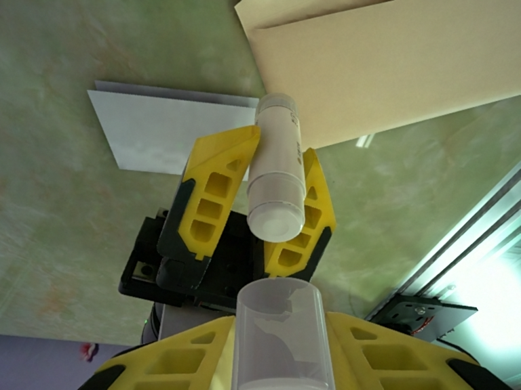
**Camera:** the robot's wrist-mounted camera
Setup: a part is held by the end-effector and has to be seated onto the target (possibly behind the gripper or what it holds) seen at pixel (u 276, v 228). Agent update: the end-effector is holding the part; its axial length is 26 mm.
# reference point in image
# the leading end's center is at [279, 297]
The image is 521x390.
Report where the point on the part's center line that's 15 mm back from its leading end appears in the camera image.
[281, 350]

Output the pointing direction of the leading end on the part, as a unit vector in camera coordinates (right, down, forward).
[0.01, -0.71, 0.71]

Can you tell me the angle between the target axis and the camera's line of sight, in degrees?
50°

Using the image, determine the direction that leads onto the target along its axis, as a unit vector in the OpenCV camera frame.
[0.02, -0.69, 0.72]

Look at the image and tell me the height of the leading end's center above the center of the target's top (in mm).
29.1 mm

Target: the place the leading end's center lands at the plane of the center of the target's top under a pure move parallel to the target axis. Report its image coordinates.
[277, 225]

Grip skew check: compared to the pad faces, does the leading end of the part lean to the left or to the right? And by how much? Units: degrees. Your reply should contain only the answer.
0°

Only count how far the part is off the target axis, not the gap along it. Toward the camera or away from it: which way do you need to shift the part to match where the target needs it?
Away

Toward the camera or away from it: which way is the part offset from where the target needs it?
Toward
